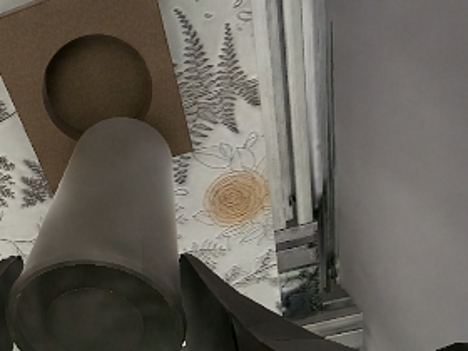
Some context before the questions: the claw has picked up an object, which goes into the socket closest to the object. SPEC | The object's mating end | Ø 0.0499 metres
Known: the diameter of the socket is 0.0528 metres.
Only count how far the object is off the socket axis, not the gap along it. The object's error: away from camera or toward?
Away from the camera.
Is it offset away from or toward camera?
Away
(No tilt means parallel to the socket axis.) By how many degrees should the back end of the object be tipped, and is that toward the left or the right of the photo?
7.9°, toward the right.
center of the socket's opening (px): (97, 93)
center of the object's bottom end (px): (122, 164)
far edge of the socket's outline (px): (104, 144)
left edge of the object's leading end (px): (74, 167)
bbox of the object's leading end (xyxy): [73, 116, 171, 206]
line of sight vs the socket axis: 15.1°
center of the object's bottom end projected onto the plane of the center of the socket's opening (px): (121, 158)
